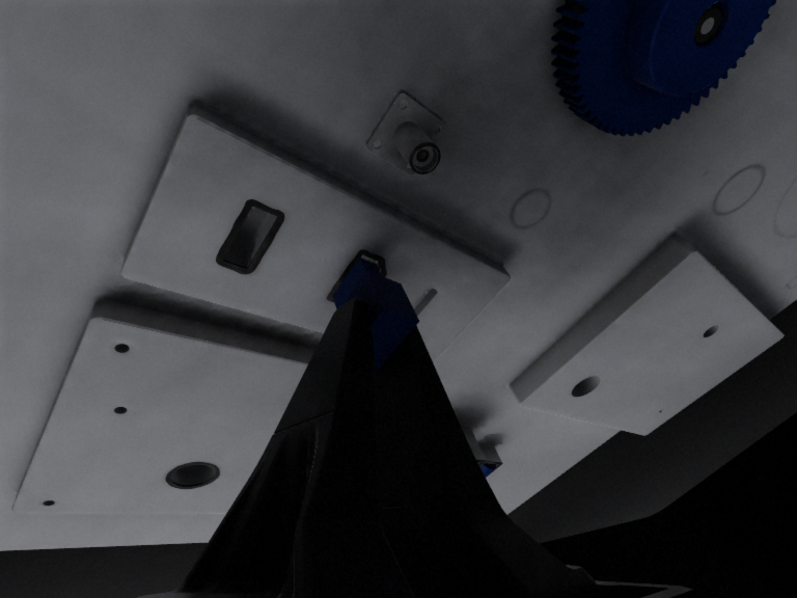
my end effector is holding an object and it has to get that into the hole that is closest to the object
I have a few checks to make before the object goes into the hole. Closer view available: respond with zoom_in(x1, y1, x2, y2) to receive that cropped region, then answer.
zoom_in(280, 190, 450, 360)
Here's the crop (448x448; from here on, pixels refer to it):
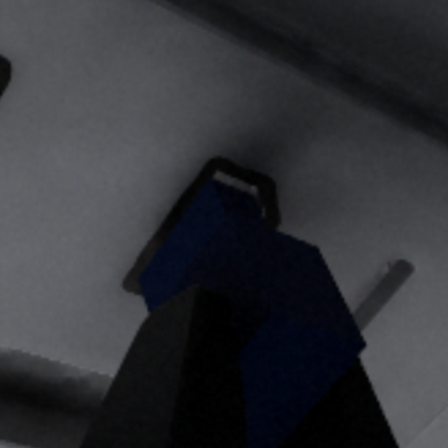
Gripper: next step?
Move the object 0.8 mm right and 3.9 mm away from the camera. Then push it straight in.
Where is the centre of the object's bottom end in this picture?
[201, 239]
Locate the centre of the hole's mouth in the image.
[209, 240]
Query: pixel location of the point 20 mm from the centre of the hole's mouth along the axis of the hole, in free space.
[250, 351]
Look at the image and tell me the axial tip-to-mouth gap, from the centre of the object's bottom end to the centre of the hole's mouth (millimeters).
3.8 mm
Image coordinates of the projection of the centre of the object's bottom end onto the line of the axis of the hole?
[216, 260]
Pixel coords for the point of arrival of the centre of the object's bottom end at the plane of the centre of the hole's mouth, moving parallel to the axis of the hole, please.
[194, 220]
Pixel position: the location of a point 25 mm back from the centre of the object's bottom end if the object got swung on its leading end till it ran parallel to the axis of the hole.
[256, 388]
